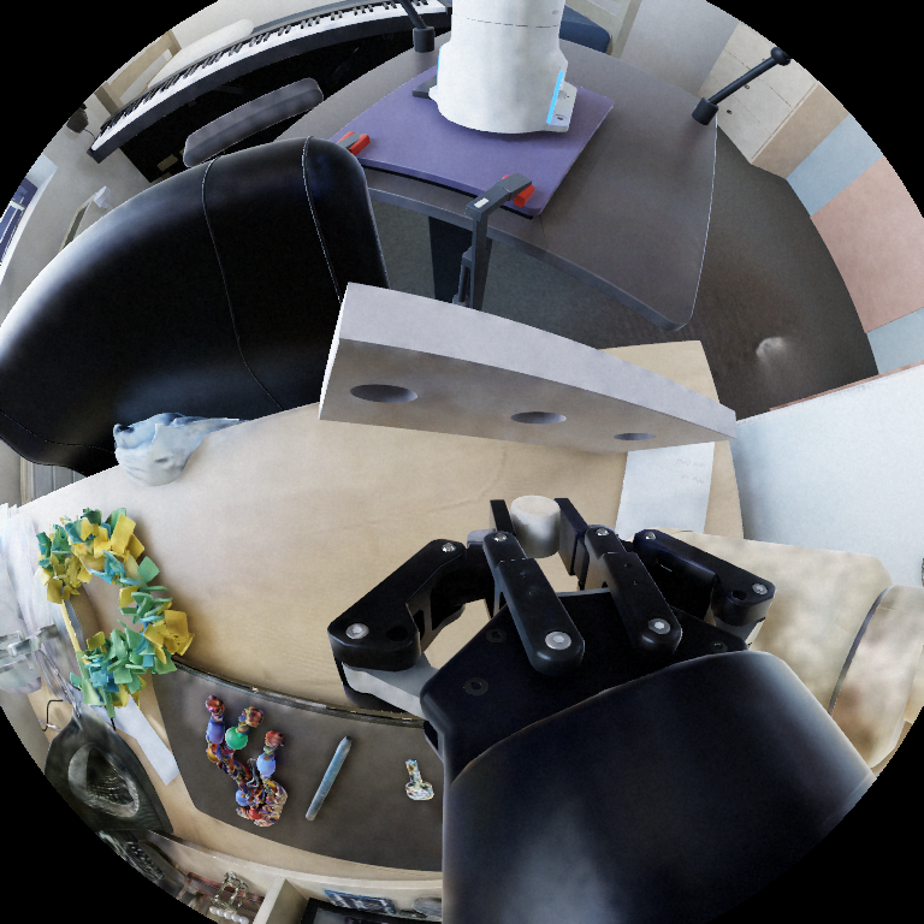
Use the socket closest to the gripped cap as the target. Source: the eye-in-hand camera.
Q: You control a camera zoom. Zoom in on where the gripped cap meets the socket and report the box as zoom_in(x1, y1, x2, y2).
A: zoom_in(460, 390, 660, 590)
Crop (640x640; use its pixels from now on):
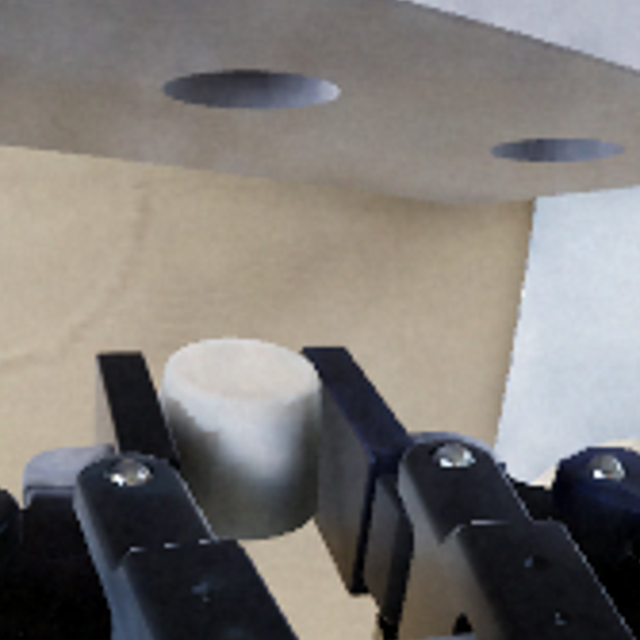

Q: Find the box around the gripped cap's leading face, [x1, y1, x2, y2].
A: [165, 335, 320, 401]

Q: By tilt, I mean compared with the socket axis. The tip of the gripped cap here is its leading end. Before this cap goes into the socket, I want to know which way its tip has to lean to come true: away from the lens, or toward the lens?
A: Away from the lens

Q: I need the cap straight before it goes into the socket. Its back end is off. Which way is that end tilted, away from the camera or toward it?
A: Away from the camera.

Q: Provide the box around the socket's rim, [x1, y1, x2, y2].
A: [162, 70, 339, 109]

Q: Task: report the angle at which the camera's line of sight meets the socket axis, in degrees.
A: 78°

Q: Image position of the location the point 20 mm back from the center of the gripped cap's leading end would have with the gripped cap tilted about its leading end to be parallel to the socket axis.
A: [236, 510]

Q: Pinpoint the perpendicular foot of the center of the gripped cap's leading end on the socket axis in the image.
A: [243, 366]

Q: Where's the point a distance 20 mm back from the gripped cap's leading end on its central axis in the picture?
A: [229, 490]

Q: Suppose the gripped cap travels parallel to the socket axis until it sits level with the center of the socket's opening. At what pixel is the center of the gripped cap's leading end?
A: [250, 91]

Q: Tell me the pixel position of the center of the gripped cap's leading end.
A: [243, 366]

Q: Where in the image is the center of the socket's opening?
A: [250, 91]

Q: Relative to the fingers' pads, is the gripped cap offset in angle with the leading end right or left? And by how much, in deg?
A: right, 1°

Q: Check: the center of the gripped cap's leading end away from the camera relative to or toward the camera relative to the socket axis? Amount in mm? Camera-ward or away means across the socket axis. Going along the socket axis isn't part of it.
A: Hard to tell from this view: probably between 7.0 mm toward and 4.0 mm away. A closer look or another angle would help.

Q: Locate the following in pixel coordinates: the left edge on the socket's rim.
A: [161, 90]

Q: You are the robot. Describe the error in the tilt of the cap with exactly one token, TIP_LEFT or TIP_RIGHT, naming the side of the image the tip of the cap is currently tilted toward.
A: TIP_RIGHT

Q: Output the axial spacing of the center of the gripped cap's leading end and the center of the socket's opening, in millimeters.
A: 38.6 mm

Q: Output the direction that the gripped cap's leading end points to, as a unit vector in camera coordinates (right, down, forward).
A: [0.02, -0.95, -0.31]
